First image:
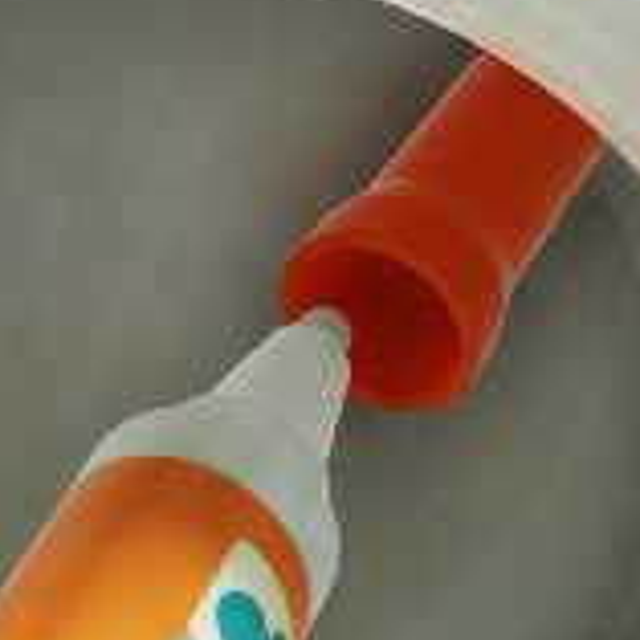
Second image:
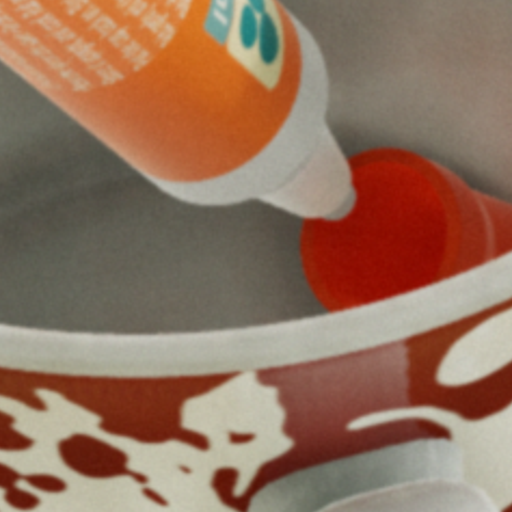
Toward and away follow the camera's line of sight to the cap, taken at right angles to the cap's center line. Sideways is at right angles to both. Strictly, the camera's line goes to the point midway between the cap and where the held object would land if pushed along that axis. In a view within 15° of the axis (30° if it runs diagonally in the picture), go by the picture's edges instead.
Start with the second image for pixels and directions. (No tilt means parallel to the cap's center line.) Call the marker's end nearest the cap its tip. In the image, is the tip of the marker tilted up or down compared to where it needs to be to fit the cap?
down
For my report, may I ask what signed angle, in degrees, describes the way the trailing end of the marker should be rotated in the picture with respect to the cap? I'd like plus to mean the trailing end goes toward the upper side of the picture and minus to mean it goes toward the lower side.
-11°
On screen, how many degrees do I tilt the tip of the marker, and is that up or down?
11°, up
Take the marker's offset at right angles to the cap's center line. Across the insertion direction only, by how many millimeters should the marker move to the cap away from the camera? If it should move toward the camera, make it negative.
-2.2 mm
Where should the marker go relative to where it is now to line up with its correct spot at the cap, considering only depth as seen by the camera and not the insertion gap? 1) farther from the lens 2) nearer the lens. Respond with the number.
2
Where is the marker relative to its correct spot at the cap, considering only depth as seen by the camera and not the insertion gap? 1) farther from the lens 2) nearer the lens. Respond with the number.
1
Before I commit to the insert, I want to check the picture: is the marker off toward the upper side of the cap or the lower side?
It's off toward the upper side in the picture.
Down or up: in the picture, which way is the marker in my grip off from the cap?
up
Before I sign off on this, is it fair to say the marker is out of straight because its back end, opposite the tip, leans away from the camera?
No
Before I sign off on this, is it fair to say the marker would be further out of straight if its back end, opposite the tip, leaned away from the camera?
No
